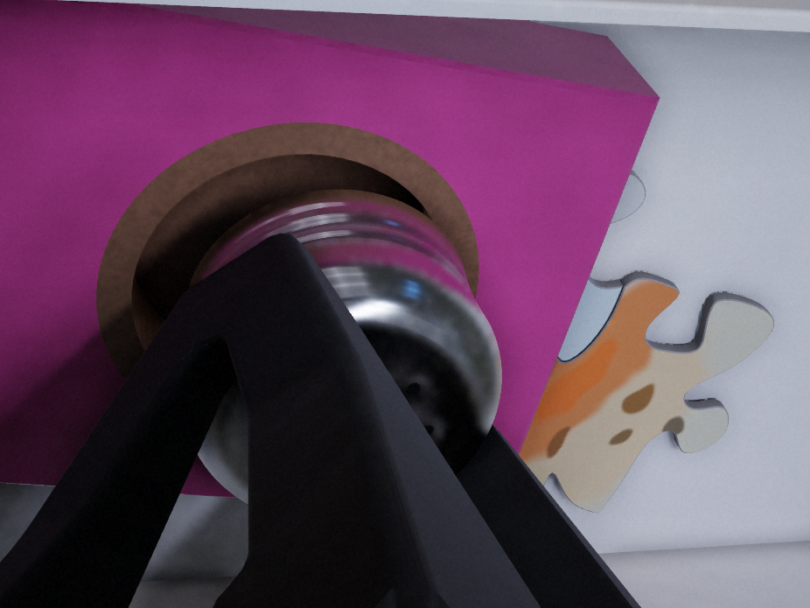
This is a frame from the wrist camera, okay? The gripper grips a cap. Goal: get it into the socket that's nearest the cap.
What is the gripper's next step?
Tilt the cap's tail end 2° right, pivoting on its leading end. Move the cap 3.5 mm left and 2.5 mm toward the camera. Then slide it straight in.
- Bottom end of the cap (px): (328, 310)
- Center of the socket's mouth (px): (293, 294)
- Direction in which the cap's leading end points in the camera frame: [-0.17, -0.52, 0.83]
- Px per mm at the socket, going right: 8.6
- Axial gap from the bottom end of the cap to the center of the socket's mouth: 1.5 mm
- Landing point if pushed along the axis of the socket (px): (326, 303)
